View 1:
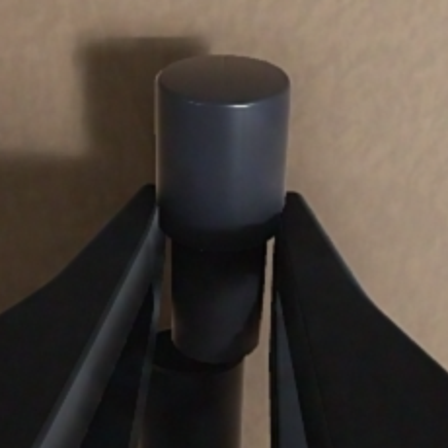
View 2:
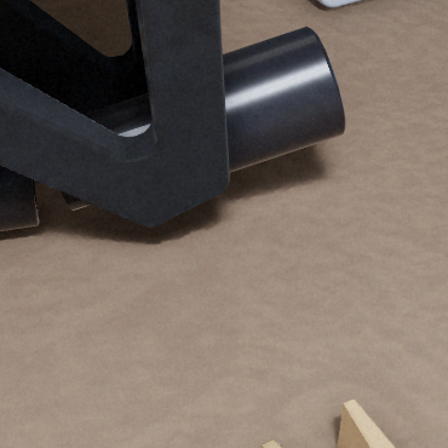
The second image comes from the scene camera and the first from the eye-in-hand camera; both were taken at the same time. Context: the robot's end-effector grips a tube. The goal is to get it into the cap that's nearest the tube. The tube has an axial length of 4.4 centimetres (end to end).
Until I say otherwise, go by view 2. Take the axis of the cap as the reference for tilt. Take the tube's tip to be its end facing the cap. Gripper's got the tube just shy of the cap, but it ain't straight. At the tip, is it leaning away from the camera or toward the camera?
Away

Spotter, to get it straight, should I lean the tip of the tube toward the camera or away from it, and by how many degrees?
Toward the camera, 9°

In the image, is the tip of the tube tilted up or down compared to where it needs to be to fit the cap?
down

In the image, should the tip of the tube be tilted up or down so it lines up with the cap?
up

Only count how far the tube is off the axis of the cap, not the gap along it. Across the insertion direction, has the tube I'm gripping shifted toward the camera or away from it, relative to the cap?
It has shifted toward the camera.
